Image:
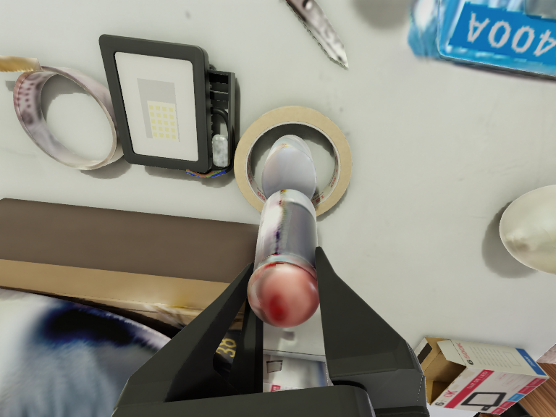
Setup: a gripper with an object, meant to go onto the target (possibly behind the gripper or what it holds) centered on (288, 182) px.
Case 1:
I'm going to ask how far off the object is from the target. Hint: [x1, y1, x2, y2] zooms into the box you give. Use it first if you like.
[150, 100, 390, 340]
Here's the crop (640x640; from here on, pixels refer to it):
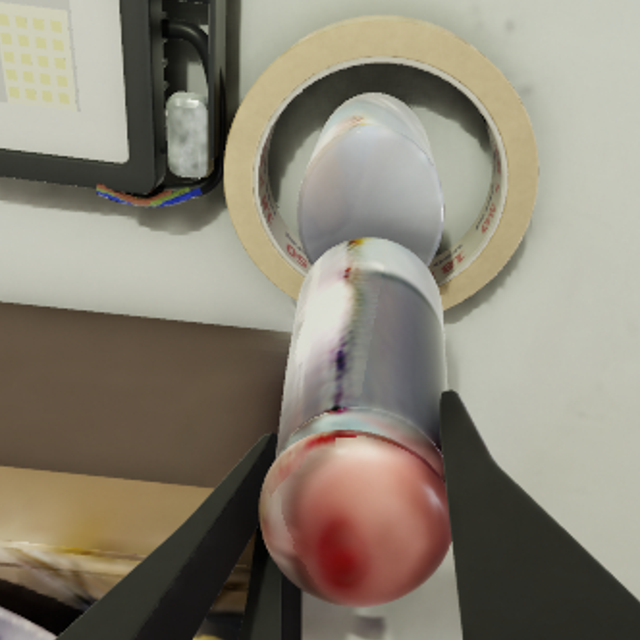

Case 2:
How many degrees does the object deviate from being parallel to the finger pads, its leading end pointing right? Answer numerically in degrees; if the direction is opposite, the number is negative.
1

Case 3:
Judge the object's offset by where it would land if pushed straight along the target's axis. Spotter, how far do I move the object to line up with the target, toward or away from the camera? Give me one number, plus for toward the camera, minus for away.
+26 mm

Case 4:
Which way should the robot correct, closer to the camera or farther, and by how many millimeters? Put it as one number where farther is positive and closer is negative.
-26 mm

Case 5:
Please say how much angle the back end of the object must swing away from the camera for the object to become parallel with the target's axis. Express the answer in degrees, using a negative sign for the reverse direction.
-4

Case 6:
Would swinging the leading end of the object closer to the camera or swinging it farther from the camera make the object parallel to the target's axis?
Farther
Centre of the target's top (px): x=369, y=221
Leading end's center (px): x=369, y=317
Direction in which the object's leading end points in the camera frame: [0.06, -0.54, 0.84]
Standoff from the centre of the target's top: 6 mm
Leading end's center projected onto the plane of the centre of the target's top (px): x=369, y=306
